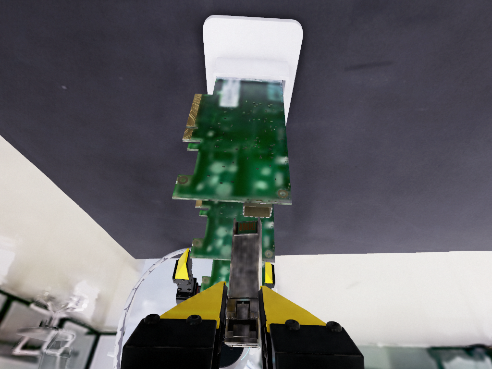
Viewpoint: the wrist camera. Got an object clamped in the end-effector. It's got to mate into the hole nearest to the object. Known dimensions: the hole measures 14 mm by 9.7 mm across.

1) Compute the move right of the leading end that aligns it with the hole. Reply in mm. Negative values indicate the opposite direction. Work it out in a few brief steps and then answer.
Leading end at (247, 219), hole at (257, 211)
Gap along the axis ≈ 6.3 mm
Pushed straight in, it lands at (248, 209)
Its miss has a component of 9.0 px left
Scale that way ≈ 1.86 px/mm
Offset = 9.0 / 1.86 = 4.8 mm
Answer: 4.8
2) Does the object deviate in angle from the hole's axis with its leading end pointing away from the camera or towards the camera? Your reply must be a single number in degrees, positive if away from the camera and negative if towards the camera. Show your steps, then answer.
If it were straight, the object would be seen about 58° from end-on
It's seen about 62° from end-on
Its tail end leans 62 - 58 = 4° away from the camera, so its leading end points towards the camera
Answer: -4
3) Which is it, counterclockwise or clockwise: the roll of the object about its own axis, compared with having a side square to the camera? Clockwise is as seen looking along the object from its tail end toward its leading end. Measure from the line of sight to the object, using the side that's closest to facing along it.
Counterclockwise
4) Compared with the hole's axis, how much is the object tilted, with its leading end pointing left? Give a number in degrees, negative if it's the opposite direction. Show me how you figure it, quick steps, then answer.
Leading end at (247, 219)
50 mm back along its center line: (243, 327)
If it were straight, that would be at (243, 325)
The difference has a component of 0.3 px right
At about 2.44 px/mm, that's 0.3 / 2.44 = 0.1 mm
Its tail end leans asin(0.1 / 50) = 0° that way
Answer: 0
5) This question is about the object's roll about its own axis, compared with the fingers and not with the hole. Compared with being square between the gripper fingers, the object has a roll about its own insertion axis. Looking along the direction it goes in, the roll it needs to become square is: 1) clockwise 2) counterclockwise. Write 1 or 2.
1
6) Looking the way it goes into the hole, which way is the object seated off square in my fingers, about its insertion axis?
Counterclockwise
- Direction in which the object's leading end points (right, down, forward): [0.04, -0.81, 0.58]
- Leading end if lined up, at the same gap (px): (257, 221)
